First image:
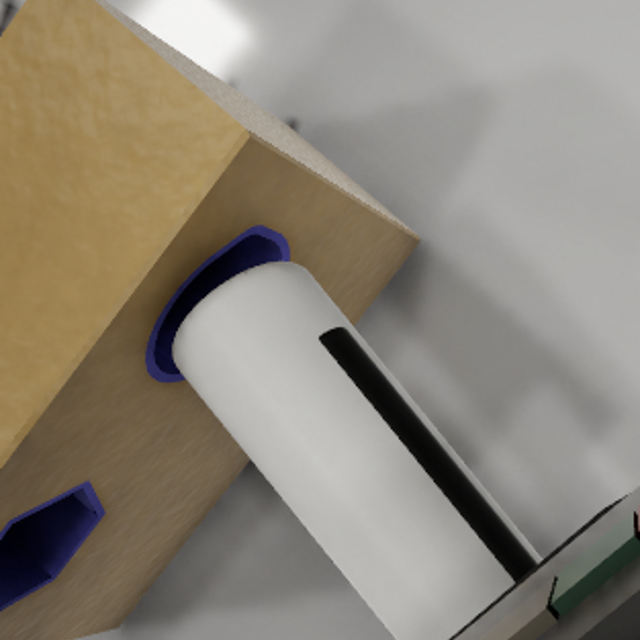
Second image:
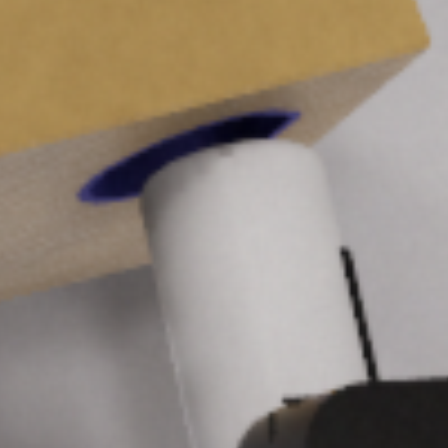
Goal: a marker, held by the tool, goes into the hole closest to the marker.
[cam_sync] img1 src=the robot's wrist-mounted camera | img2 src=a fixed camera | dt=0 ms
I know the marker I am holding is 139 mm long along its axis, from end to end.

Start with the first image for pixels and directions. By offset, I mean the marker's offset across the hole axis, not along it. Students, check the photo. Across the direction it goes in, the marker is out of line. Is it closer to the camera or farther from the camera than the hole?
Closer
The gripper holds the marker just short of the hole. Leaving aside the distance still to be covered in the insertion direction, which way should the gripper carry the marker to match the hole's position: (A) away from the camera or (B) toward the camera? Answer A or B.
A
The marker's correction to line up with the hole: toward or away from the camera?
Away
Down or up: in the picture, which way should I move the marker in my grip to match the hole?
down
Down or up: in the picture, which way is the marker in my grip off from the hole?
up
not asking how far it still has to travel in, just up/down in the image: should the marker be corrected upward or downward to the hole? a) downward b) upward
a
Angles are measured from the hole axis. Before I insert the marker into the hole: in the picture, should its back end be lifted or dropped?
Lifted
